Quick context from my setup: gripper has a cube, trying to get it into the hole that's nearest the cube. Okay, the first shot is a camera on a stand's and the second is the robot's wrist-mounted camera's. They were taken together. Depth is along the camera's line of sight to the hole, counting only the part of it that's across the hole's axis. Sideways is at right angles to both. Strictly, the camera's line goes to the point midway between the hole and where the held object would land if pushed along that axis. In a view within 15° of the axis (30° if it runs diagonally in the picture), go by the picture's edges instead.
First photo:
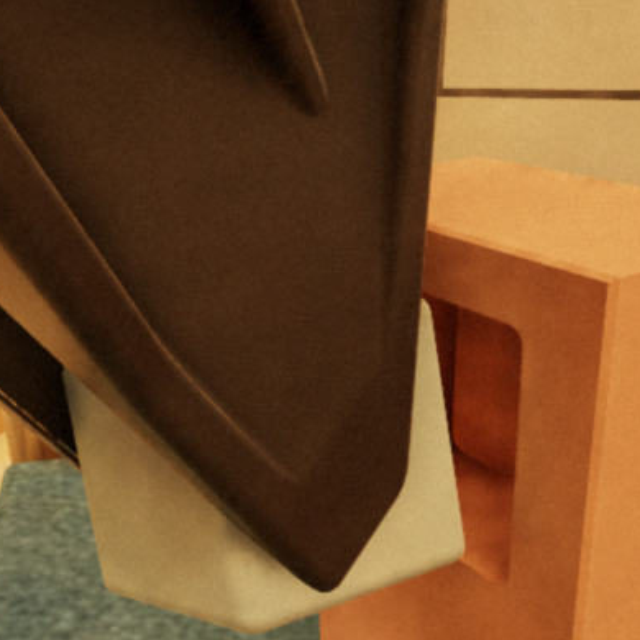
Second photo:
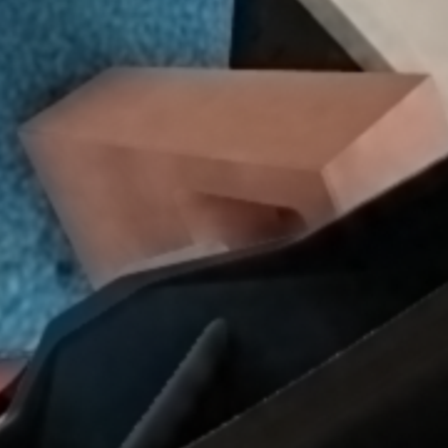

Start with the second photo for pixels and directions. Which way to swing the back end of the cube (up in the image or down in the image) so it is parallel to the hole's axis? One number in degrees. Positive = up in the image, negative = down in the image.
+11

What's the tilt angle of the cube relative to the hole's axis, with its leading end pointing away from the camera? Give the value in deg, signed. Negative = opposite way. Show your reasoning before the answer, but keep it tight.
If it were straight, the cube would be seen about 64° from end-on
It's seen about 64° from end-on
Its back end leans 64 - 64 = 0°
So: 0

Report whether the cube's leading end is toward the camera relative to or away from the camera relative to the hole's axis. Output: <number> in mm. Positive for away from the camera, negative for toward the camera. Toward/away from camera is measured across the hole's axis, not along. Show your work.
The second photo: leading end at x=234, y=315, hole at x=266, y=283
The first photo: leading end at x=357, y=427, hole at x=418, y=416
Let g be the gap along the axis, d the offset away from the second photo's camera, and s the offset downward in the second photo
s ≈ 0.5 mm
In the second photo it looks 5.7 mm out along the axis: 0.88 g + 0.48 d = 5.7
In the first photo it looks -0.6 mm across the axis (down is positive): 1.0 d - 0.08 s = -0.6
Solving: g = 6.8 mm, d = -0.6 mm
So: -0.6

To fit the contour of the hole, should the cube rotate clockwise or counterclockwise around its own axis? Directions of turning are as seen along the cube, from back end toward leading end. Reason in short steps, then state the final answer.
Across its leading end, its midline runs from x=169, y=246 to x=296, y=380
Matched to the hole, that would run from x=188, y=245 to x=275, y=379
So it's rolled about 19° counterclockwise
So: Clockwise
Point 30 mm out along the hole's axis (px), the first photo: x=132, y=497
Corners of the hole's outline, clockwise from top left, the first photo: x=339, y=260, x=525, y=330, x=507, y=593, x=342, y=477
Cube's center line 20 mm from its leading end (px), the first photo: x=180, y=472
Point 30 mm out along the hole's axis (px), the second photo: x=92, y=428
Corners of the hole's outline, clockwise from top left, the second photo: x=168, y=186, x=300, y=208, x=369, y=381, x=238, y=342
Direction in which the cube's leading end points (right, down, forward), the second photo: [0.58, -0.57, 0.58]
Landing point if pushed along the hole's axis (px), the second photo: x=270, y=284
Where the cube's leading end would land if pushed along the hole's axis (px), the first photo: x=419, y=409
